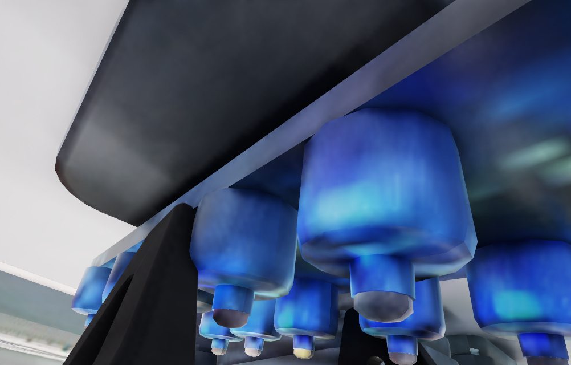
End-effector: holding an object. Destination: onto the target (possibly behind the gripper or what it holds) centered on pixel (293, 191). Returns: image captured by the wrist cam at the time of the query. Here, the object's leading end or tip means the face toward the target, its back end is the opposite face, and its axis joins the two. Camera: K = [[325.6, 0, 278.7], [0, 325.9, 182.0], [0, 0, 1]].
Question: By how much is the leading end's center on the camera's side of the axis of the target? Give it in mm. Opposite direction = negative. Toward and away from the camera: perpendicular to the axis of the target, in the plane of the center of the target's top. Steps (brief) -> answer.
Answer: Leading end at (293, 238), target at (293, 191)
Gap along the axis ≈ 16.2 mm
Pushed straight on, it lands at (295, 190)
Its miss has a component of 0.4 px closer to the camera
Scale that way ≈ 2.14 px/mm
Offset = 0.4 / 2.14 = 0.2 mm
So: +0.2

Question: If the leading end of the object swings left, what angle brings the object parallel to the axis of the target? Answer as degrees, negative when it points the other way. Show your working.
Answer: Leading end at (293, 238)
20 mm back along its center line: (285, 319)
If it were straight, that would be at (290, 316)
The difference has a component of 4.5 px left
At about 4.4 px/mm, that's 4.5 / 4.4 = 1.0 mm
Its back end leans asin(1.0 / 20) = 3° that way, so its leading end points right
So: +3

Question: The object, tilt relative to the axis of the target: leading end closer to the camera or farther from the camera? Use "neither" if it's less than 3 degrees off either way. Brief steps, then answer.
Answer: Leading end at (293, 238)
20 mm back along its center line: (285, 319)
If it were straight, that would be at (290, 316)
The difference has a component of 4.7 px farther from the camera
At about 1.48 px/mm, that's 4.7 / 1.48 = 3.2 mm
Its back end leans asin(3.2 / 20) = 9° that way, so its leading end points closer to the camera
So: closer
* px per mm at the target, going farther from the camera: 2.1
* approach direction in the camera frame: [0.07, -0.76, 0.65]
